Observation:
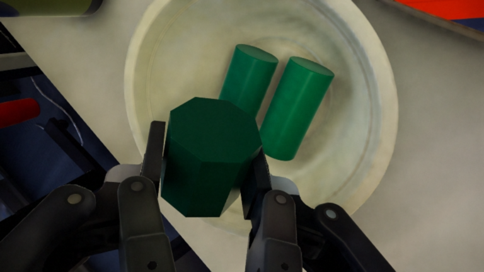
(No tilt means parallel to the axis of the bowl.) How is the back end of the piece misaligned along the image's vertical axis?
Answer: Tilted down
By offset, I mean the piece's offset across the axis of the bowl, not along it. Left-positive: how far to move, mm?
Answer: 2.9 mm
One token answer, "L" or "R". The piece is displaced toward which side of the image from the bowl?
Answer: R
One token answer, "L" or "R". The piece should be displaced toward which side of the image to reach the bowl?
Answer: L
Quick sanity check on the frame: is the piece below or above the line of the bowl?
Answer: Below
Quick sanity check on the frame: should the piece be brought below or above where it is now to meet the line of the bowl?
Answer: Above
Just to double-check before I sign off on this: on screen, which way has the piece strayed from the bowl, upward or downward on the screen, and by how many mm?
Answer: Downward, 5.6 mm
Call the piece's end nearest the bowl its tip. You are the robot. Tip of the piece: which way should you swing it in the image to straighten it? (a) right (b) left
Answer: b
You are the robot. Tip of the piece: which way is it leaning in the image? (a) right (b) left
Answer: a
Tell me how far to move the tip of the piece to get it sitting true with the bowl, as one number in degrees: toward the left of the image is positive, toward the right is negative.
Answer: 12°
